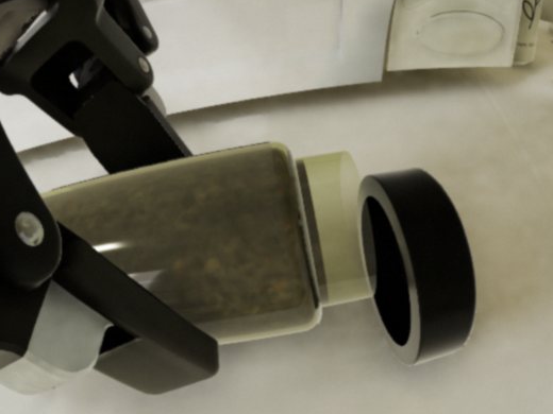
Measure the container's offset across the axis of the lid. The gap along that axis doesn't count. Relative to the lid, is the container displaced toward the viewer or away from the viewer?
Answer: Away from the viewer
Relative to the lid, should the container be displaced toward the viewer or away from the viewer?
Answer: Toward the viewer
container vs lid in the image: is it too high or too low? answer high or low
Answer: high
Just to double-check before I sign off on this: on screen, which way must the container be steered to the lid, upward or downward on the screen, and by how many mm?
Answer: Downward, 12.0 mm
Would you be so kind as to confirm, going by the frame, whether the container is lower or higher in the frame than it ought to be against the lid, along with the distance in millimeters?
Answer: Higher, 12.0 mm
